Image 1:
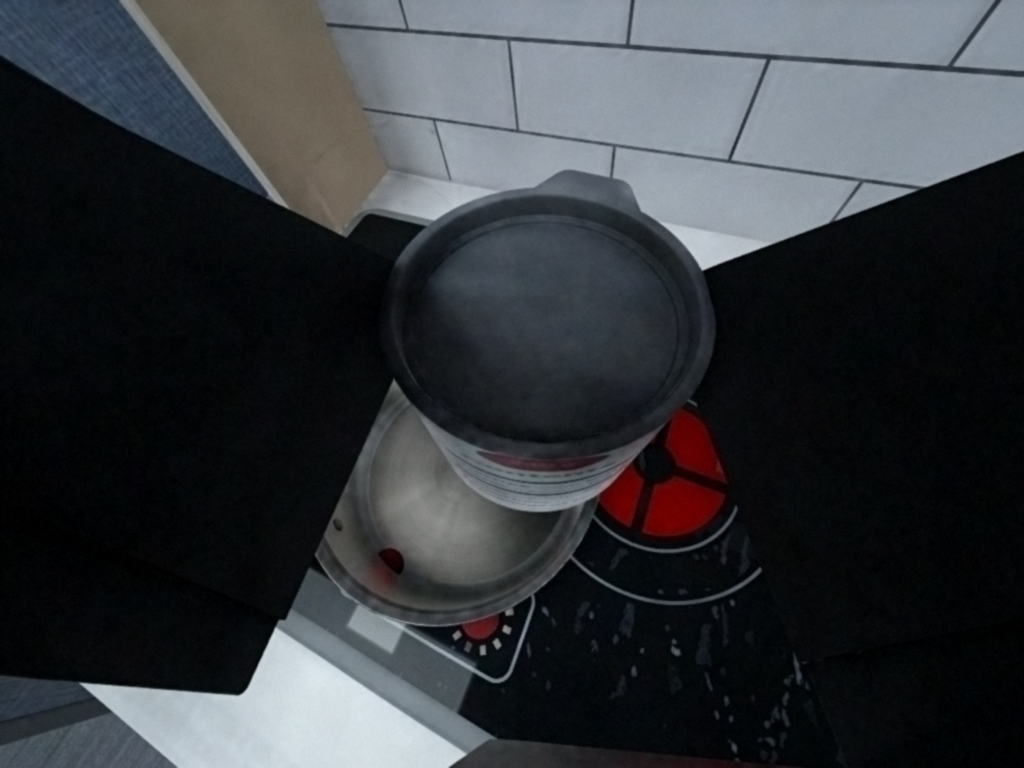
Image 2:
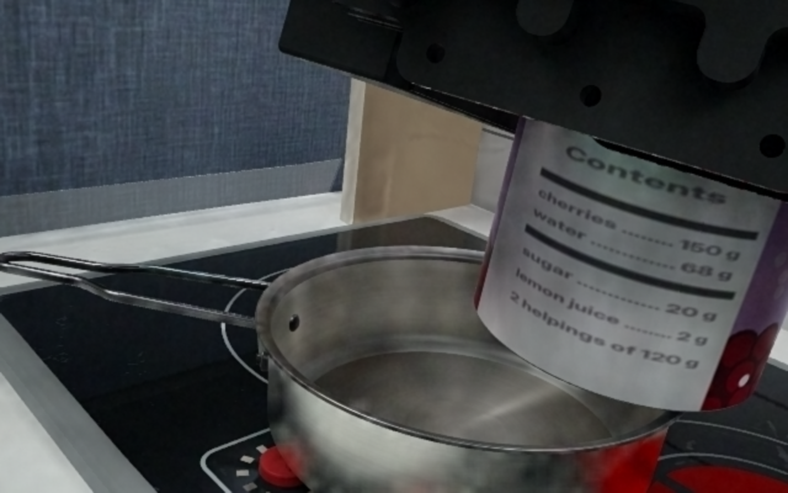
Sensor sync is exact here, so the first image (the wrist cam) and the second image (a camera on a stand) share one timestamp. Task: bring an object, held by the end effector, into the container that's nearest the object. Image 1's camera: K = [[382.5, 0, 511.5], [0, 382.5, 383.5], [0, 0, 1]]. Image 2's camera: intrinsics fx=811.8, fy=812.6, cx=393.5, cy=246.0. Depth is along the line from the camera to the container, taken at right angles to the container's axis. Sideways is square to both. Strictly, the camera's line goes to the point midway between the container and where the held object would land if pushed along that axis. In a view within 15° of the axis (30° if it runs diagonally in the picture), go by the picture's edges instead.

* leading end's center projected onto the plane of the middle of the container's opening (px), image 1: [537, 411]
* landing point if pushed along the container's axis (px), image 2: [608, 341]
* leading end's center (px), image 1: [536, 408]
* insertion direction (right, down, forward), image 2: [-0.11, 0.93, 0.34]
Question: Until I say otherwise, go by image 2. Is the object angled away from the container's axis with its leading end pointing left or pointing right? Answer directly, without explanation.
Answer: left
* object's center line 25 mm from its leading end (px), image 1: [539, 370]
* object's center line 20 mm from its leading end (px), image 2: [637, 250]
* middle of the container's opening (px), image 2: [473, 323]
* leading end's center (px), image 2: [610, 330]
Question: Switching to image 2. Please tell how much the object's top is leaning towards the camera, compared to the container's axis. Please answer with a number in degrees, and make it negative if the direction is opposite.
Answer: 1
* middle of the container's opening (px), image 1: [447, 446]
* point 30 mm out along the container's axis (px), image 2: [493, 198]
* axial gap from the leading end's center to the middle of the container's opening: 3 mm
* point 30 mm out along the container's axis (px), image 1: [416, 409]
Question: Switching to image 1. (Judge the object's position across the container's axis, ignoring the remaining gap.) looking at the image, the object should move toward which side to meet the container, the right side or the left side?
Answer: the left side
